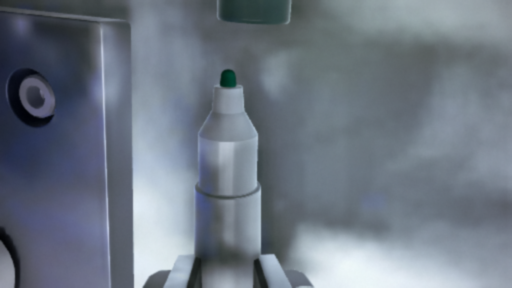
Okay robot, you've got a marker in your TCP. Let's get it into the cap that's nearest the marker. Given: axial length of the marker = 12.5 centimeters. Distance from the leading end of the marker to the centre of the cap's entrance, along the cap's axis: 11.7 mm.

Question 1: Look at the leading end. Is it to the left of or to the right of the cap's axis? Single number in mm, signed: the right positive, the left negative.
-5.5

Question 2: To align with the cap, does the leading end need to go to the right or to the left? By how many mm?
Right, 5.5 mm

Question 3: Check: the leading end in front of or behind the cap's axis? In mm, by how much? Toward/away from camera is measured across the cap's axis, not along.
Hard to tell from this view: somewhere between 6.0 mm in front and 6.0 mm behind. I'd look again from closer, or from another side.

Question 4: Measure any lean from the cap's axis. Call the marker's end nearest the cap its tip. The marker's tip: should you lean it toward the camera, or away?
toward

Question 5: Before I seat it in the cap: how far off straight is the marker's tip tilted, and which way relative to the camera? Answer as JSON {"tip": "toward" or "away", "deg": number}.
{"tip": "away", "deg": 3}

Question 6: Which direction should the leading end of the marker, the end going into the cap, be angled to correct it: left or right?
right

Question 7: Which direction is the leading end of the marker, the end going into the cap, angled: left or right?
left
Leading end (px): (228, 69)
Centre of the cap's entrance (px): (253, 20)
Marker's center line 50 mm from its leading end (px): (227, 253)
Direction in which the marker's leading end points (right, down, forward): [0.02, -0.96, -0.29]
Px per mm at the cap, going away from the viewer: 0.4
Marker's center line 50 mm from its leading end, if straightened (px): (222, 248)
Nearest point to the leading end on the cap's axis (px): (250, 70)
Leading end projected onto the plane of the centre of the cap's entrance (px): (230, 19)
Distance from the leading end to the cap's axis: 5.5 mm
